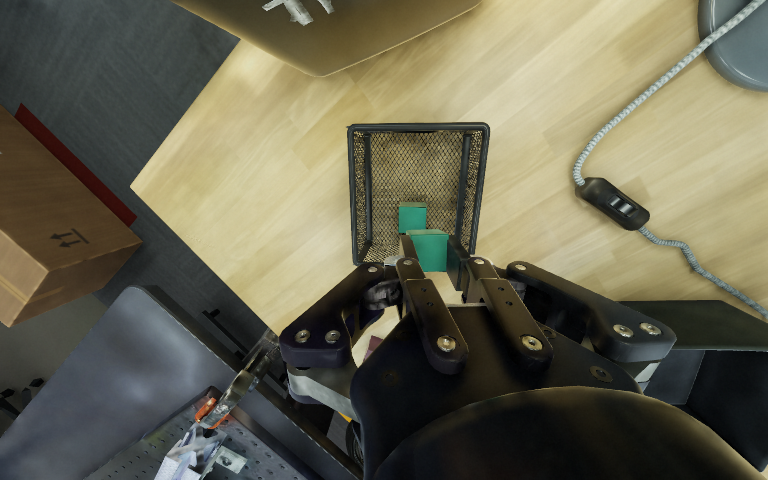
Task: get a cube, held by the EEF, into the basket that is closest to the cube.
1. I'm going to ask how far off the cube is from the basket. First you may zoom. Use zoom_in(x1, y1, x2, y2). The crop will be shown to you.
zoom_in(250, 50, 570, 370)
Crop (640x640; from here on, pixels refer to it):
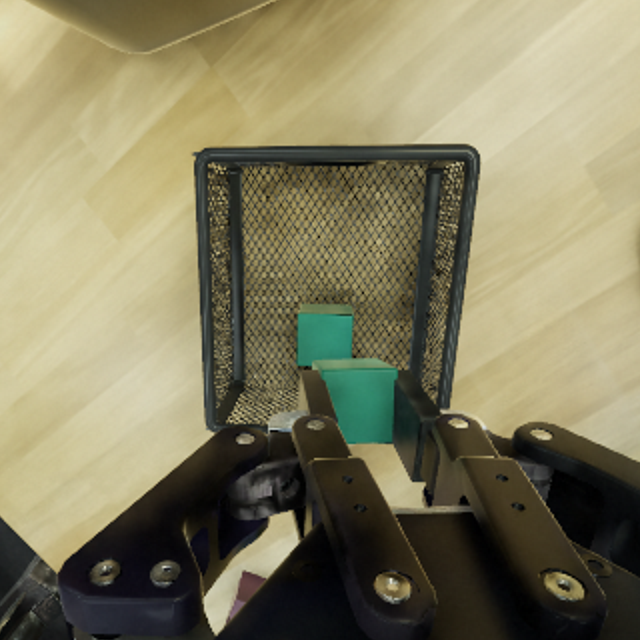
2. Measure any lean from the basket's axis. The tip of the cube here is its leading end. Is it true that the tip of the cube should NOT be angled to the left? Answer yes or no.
yes
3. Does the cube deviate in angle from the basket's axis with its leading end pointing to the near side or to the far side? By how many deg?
8.5 deg to the far side
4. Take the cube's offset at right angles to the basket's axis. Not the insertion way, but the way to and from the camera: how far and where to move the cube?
31 mm closer to the camera
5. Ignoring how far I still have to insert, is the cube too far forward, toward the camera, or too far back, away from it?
It's too far back.
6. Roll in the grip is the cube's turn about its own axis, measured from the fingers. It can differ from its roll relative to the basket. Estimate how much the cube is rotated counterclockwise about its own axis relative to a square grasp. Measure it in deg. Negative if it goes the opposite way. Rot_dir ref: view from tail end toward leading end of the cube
0.1
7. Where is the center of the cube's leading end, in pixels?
(344, 392)
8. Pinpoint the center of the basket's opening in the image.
(326, 307)
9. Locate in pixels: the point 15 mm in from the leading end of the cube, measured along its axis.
(352, 400)
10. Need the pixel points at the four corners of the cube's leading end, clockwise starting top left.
(311, 358), (378, 358), (376, 424), (310, 425)
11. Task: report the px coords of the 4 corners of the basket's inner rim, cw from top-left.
(203, 161), (468, 157), (434, 437), (214, 425)
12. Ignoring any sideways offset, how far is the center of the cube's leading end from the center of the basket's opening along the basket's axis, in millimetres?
Unclear when looking along the axis: about 4 to 24 mm. A look from the side would settle it.
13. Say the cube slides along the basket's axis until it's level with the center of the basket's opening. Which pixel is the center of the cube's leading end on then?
(344, 382)
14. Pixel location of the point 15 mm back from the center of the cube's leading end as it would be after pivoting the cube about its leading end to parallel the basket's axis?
(345, 407)
